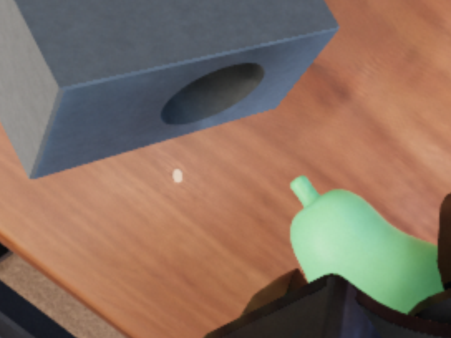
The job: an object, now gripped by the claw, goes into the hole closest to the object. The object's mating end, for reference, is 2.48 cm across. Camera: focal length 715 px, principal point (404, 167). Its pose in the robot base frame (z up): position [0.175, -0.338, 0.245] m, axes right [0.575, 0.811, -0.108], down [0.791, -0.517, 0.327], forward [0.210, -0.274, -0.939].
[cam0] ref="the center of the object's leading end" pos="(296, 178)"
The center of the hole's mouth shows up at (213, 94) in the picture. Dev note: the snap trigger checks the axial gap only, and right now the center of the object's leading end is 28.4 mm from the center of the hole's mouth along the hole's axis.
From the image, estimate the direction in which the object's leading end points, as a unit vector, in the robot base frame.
[-0.97, -0.06, -0.23]

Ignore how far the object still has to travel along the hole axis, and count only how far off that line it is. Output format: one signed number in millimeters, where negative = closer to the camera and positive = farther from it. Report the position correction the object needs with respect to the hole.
1.9

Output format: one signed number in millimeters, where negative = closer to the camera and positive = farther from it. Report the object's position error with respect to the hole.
-1.9

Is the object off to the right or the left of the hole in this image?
The right

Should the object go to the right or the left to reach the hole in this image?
The left

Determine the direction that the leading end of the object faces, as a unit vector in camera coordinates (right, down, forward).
[-0.58, -0.81, 0.03]

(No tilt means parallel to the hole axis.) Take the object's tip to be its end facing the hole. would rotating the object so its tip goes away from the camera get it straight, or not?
yes

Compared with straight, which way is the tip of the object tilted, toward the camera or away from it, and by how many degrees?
Toward the camera, 5°

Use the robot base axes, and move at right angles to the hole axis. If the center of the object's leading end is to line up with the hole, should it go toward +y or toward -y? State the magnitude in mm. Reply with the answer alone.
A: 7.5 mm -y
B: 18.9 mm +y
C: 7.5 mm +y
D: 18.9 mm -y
A

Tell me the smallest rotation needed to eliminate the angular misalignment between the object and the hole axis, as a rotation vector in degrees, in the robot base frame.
[1, -7, -3]

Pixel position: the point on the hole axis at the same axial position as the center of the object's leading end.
(269, 195)

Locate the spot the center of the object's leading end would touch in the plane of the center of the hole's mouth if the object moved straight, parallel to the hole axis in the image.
(240, 78)

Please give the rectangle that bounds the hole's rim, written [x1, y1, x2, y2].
[160, 63, 264, 124]

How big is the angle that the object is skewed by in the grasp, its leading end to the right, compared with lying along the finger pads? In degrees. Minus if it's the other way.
-9

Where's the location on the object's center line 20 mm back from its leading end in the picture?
(345, 247)
